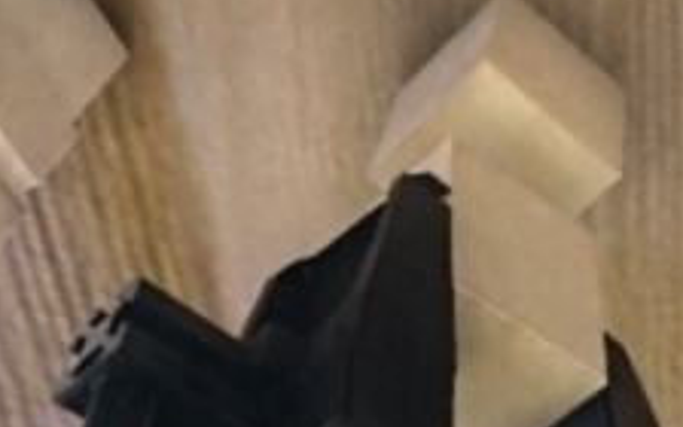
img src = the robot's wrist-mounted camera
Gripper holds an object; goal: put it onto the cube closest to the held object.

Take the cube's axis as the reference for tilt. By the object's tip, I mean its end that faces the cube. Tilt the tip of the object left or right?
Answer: Right
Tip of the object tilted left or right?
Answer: Left
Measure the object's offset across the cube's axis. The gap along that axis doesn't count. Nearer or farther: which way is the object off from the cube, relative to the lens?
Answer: Farther
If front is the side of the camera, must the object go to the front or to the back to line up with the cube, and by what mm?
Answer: To the front, 4 mm.
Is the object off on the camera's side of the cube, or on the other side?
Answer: the other side
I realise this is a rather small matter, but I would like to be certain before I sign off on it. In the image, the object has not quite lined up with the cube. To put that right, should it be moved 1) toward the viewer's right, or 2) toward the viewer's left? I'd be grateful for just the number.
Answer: 1
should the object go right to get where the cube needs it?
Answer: yes
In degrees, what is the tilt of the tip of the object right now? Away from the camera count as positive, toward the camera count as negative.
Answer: -6°
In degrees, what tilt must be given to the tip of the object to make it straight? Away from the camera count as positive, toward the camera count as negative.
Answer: +6°
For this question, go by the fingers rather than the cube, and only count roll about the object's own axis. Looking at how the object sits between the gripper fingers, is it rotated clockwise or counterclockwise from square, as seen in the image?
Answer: Counterclockwise
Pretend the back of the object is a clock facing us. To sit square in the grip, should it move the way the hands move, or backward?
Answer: It should move the way the hands move, 5°.
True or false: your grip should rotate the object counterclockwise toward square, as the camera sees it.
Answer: False
